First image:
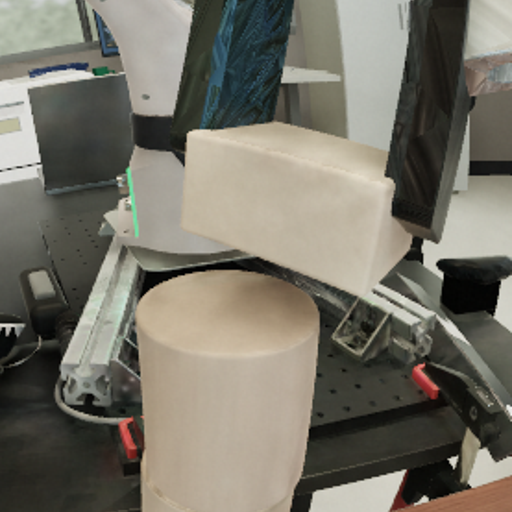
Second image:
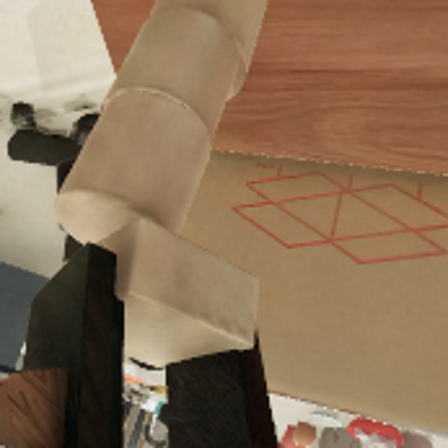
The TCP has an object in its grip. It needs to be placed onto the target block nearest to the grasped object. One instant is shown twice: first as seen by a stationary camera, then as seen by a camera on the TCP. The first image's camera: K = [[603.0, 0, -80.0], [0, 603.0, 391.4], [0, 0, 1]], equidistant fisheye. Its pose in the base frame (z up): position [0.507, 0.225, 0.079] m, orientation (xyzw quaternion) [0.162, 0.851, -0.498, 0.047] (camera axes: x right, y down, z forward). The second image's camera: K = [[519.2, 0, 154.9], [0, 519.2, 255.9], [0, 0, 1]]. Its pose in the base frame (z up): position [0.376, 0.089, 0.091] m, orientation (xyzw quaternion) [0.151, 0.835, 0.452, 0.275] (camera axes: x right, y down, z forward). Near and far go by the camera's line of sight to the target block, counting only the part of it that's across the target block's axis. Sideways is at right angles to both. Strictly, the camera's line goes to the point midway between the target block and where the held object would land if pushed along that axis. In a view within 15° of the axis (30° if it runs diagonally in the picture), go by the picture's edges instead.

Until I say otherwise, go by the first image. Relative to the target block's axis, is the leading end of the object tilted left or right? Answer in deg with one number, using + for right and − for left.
-9
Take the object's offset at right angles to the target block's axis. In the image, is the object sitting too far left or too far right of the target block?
Right
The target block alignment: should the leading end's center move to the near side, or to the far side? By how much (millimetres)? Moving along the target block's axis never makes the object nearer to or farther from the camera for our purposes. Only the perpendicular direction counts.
Near side, 8.0 mm
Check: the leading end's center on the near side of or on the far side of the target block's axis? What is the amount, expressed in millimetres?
Far side, 8.0 mm
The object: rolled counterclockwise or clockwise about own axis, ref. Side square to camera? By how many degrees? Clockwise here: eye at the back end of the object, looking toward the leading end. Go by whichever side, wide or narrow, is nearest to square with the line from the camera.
Clockwise, 18°
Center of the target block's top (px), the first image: (227, 305)
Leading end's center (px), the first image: (304, 240)
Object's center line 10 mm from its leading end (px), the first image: (314, 177)
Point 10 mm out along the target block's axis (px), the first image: (226, 242)
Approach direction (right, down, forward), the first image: [0.24, 0.83, 0.50]
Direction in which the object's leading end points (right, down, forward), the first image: [0.08, 0.82, 0.56]
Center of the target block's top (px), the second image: (111, 232)
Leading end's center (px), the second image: (157, 268)
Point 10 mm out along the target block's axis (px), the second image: (95, 270)
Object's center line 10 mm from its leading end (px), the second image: (149, 313)
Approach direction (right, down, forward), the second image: [0.32, -0.84, 0.44]
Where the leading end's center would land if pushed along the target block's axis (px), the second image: (169, 237)
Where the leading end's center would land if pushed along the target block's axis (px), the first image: (303, 287)
